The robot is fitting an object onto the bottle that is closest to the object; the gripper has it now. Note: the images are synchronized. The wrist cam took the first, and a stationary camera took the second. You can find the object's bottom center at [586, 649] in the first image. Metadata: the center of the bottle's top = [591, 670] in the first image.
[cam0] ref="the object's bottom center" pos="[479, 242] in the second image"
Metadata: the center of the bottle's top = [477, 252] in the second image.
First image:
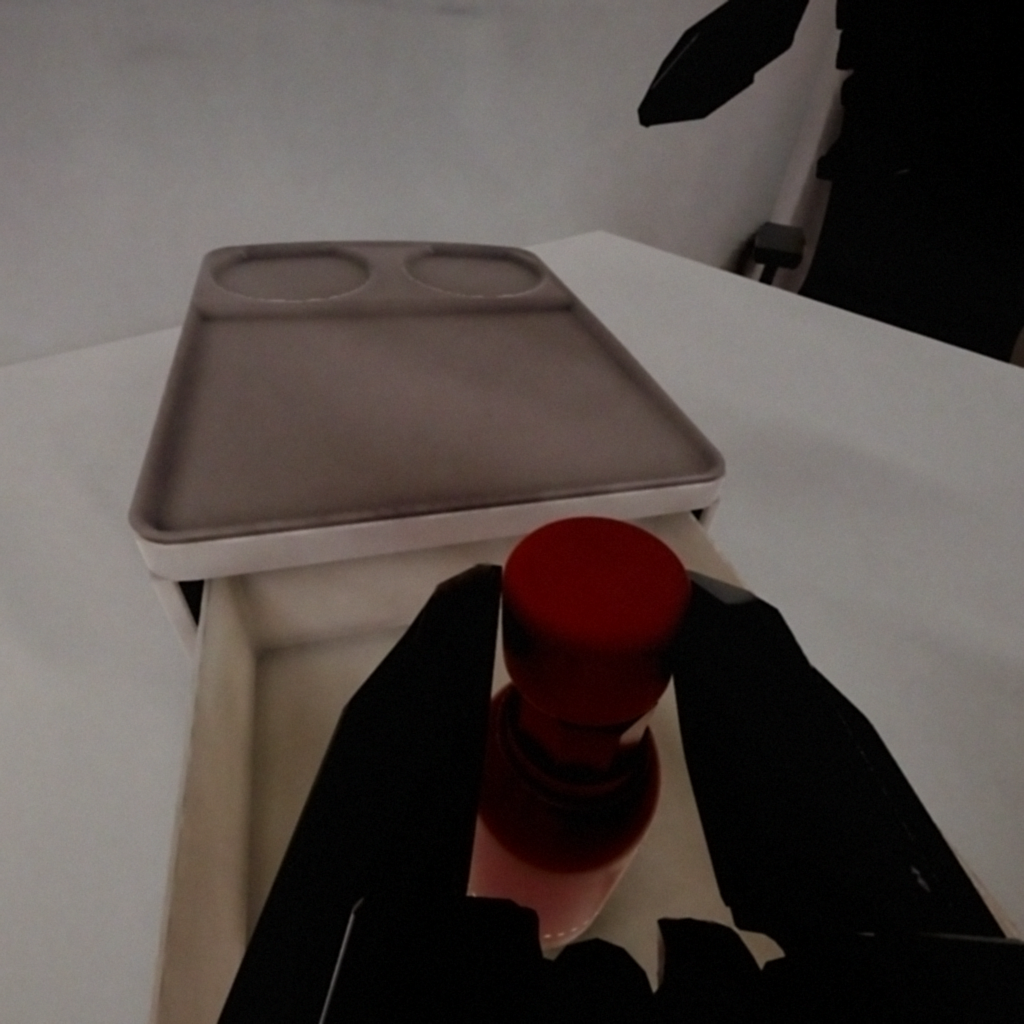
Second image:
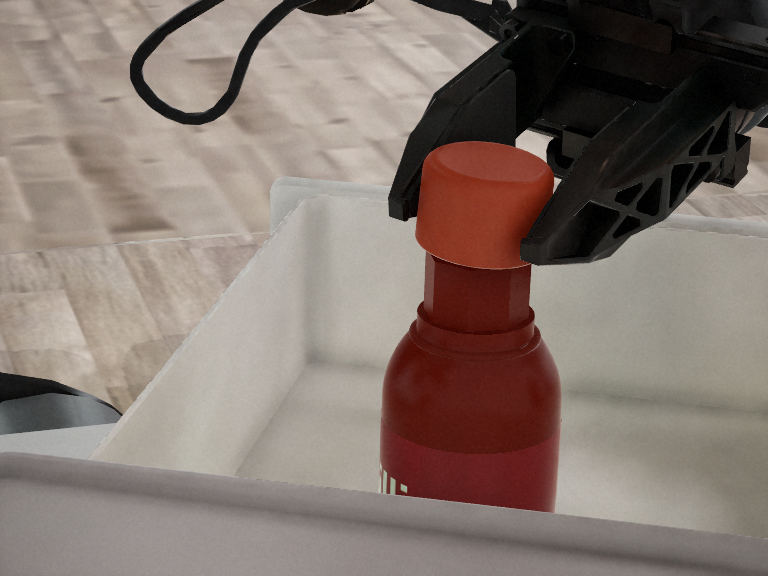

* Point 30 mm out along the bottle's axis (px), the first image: [628, 554]
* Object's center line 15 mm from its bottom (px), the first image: [594, 593]
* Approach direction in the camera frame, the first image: [-0.09, 0.75, 0.65]
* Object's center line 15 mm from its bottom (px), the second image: [487, 183]
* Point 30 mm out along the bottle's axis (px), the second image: [483, 129]
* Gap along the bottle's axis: 3 mm
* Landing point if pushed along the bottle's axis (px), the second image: [479, 256]
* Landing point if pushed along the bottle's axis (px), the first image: [583, 660]

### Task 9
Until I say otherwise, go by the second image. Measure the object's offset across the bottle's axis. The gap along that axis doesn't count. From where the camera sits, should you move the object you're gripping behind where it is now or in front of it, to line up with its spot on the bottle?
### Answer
Behind

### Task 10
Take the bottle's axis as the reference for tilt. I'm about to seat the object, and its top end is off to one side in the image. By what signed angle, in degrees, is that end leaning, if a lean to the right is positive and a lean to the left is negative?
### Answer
4°

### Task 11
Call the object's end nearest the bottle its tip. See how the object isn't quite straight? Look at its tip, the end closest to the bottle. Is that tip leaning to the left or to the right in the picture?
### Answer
Left

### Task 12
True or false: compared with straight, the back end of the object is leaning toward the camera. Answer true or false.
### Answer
true

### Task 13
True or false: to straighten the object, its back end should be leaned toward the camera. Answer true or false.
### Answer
false
